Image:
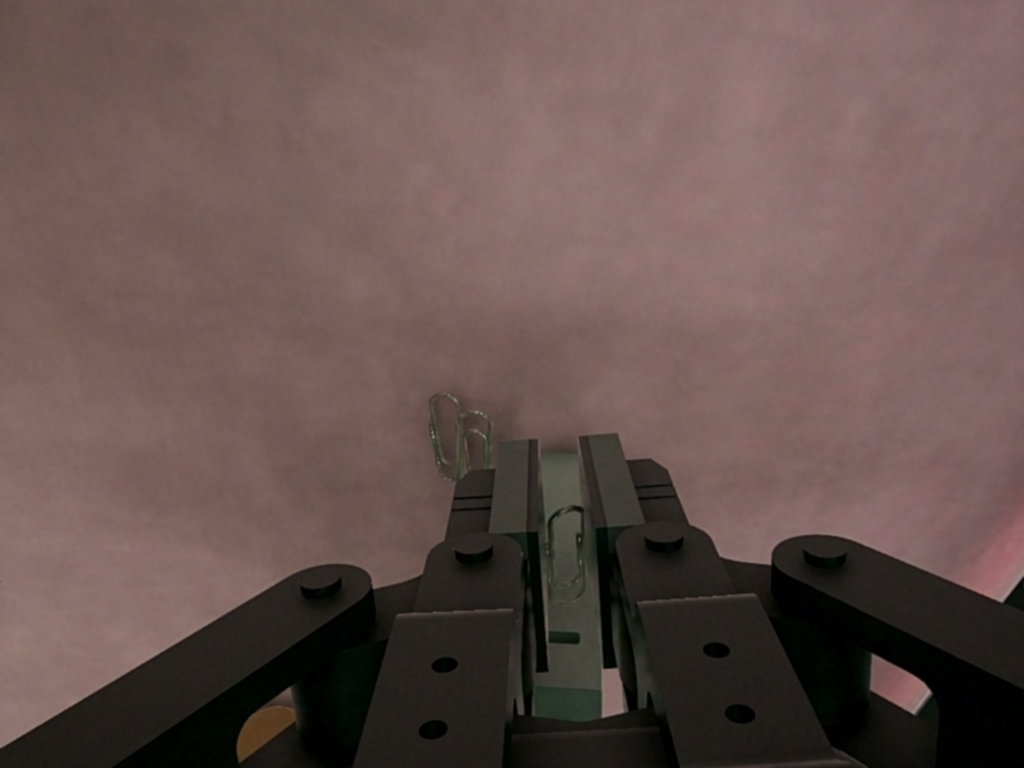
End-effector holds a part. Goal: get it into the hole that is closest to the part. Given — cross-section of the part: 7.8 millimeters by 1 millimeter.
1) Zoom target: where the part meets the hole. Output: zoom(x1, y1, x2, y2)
zoom(440, 450, 680, 690)
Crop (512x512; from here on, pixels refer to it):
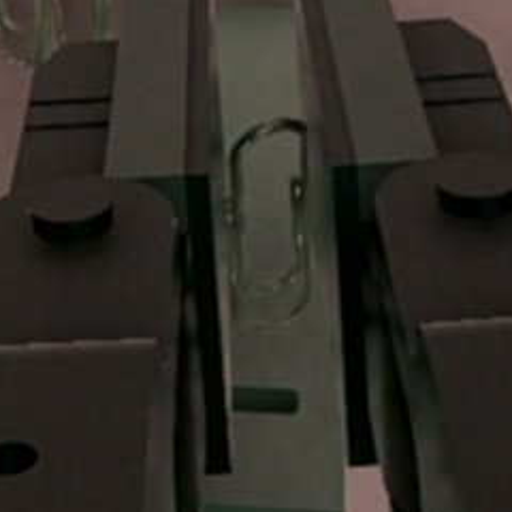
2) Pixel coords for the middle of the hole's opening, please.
(247, 399)
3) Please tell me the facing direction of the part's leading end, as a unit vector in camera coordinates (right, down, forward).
[0.07, 0.71, 0.70]
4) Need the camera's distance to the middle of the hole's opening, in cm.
18.5 cm
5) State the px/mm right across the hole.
11.1
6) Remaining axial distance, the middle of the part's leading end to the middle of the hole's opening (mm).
10.4 mm
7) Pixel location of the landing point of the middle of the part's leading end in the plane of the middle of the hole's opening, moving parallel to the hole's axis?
(276, 395)
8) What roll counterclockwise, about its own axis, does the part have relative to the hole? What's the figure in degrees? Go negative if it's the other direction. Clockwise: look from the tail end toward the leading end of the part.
25
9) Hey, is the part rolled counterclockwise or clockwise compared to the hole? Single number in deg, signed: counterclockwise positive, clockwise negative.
25
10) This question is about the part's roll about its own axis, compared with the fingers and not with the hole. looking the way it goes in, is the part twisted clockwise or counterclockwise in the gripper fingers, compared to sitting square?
counterclockwise
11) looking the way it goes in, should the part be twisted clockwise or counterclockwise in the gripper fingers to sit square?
clockwise
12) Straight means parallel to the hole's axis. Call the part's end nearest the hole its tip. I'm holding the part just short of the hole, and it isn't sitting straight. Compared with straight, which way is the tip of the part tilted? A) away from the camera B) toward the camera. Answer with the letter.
A
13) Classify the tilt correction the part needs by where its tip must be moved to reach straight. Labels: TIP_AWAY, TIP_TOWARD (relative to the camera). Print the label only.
TIP_TOWARD
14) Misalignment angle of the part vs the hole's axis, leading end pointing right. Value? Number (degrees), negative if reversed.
1
